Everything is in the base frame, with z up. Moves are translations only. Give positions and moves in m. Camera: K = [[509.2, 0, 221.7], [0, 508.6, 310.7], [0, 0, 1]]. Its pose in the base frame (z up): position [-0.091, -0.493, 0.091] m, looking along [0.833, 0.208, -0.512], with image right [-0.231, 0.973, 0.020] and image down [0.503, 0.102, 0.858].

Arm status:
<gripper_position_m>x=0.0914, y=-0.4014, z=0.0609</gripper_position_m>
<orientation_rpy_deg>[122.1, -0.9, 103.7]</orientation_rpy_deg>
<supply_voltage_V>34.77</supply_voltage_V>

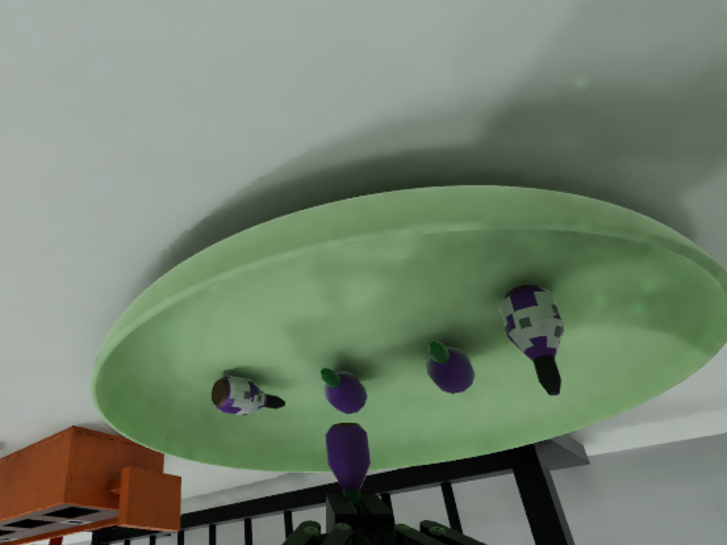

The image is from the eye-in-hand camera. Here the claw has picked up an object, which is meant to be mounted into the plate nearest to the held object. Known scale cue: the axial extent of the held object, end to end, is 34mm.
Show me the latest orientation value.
[122.1, -0.9, 103.7]
